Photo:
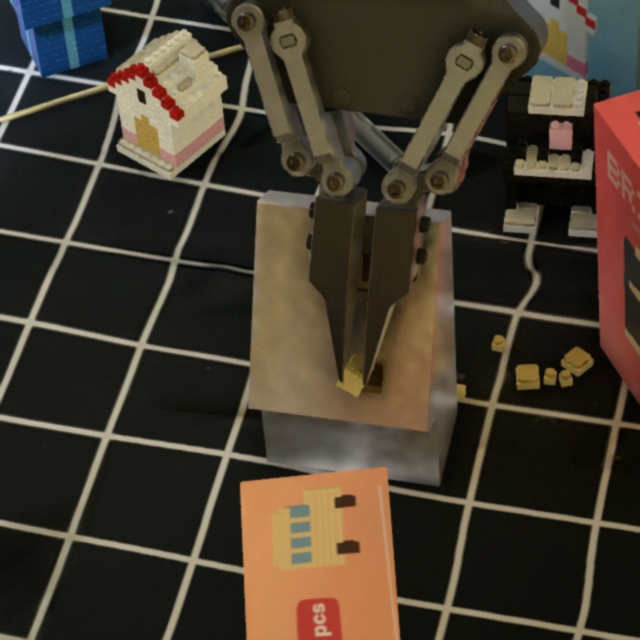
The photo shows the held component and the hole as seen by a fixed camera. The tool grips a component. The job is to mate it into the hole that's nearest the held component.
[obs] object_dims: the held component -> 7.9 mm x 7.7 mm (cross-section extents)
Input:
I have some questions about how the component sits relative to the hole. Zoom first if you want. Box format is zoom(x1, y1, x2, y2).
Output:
zoom(310, 320, 410, 420)
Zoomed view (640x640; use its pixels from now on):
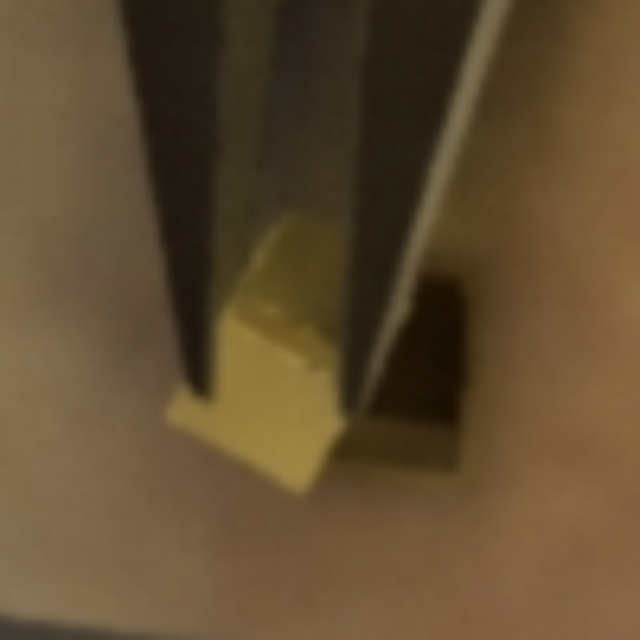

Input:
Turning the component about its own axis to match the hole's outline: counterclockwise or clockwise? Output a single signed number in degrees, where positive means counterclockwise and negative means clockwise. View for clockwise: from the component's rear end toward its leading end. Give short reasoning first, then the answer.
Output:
Across its leading end, its midline runs from [254, 261] to [392, 338]
Matched to the hole, that would run from [246, 290] to [400, 309]
So it's rolled about 24° clockwise
=> 24

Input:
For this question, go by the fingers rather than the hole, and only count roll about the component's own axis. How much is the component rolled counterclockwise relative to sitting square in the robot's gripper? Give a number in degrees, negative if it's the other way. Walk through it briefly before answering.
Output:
Across its leading end, its midline runs from [254, 261] to [392, 338]
Square in the fingers, that would run from [246, 287] to [399, 312]
So it's rolled about 22° clockwise
=> -22

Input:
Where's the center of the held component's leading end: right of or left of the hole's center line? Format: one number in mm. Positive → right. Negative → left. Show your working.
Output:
Leading end at [323, 299], hole at [365, 365]
Gap along the axis ≈ 1.5 mm
Pushed straight in, it lands at [330, 290]
Its miss has a component of 35.7 px left
Scale that way ≈ 19.96 px/mm
Offset = 35.7 / 19.96 = 1.8 mm
=> -1.8

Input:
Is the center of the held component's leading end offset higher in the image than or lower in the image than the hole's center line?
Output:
higher

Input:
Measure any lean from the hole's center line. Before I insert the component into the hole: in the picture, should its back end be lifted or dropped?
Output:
Lifted
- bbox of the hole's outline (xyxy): [260, 254, 470, 476]
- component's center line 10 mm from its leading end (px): [276, 380]
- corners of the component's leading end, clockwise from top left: [288, 198], [427, 275], [357, 400], [219, 324]
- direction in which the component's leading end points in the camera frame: [0.24, -0.37, 0.90]
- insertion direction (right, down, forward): [0.24, -0.29, 0.93]
